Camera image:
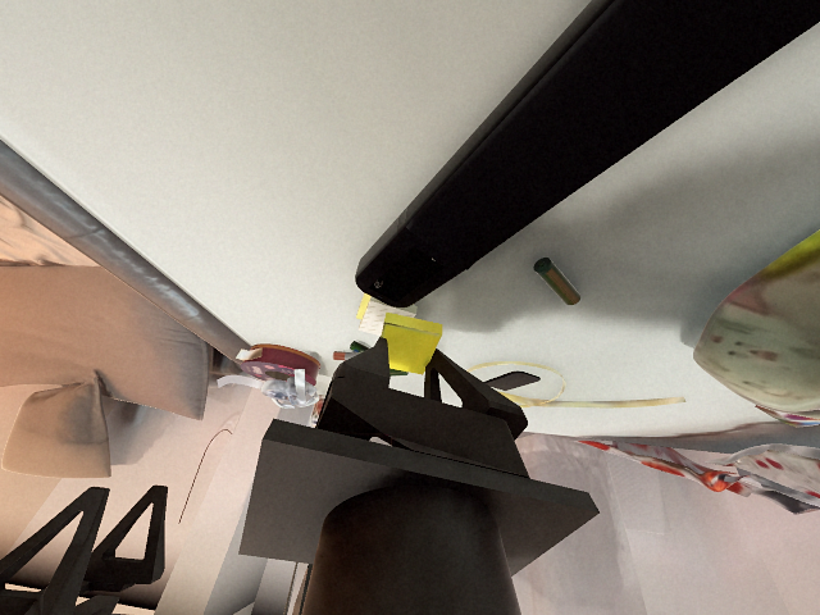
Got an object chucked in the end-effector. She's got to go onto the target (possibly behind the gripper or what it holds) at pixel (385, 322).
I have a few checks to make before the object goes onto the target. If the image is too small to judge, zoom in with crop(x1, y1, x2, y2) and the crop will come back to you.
crop(340, 190, 600, 450)
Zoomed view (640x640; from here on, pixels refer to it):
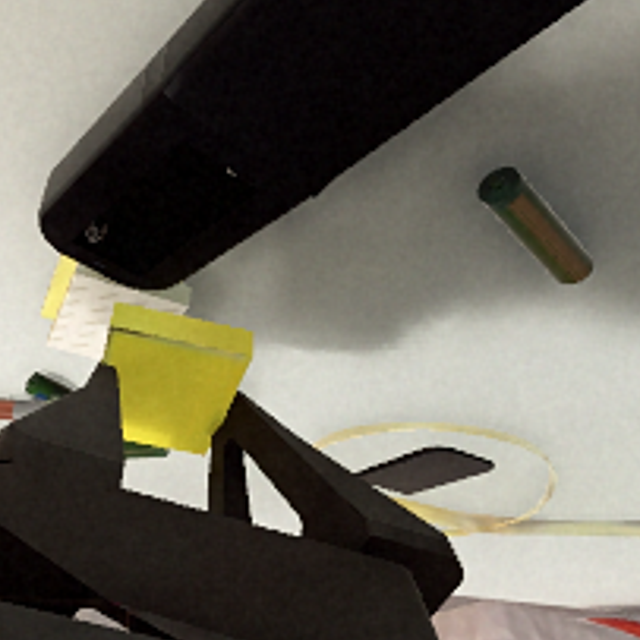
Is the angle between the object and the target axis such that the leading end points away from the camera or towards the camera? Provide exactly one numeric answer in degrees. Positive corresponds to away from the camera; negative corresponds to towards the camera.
+11.2
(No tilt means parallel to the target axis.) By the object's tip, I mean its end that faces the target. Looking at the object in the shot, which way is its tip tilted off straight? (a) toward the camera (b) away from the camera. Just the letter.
b
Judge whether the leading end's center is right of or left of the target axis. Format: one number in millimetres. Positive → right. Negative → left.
+18.2
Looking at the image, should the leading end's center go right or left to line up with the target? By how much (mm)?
18.2 mm left
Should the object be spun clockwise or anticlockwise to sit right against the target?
clockwise
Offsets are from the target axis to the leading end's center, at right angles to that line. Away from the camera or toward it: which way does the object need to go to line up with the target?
away
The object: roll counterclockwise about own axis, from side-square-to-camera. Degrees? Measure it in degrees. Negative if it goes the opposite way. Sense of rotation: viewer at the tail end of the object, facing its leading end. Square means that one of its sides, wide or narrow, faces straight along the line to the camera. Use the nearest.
-6.8
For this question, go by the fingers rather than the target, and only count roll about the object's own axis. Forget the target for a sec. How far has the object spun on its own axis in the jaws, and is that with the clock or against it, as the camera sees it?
9.1 degrees against the clock
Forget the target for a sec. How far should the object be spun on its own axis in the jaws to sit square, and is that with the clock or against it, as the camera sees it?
9.1 degrees with the clock
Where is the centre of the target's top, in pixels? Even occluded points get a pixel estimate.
(112,327)
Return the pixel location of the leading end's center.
(166,372)
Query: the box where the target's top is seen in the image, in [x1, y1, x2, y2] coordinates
[46, 273, 188, 371]
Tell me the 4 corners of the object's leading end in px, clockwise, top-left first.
(115,300), (254,330), (207,431), (92,408)
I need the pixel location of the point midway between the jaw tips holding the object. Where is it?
(164,392)
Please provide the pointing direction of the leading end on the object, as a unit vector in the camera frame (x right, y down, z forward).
[0.10, -0.69, 0.71]
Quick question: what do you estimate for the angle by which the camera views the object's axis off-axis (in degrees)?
52.0
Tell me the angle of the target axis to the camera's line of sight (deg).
60.0
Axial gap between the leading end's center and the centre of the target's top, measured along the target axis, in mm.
26.7 mm
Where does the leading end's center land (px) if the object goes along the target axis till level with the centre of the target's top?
(176,293)
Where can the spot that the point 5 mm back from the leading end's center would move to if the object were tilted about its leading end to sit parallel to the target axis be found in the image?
(163,389)
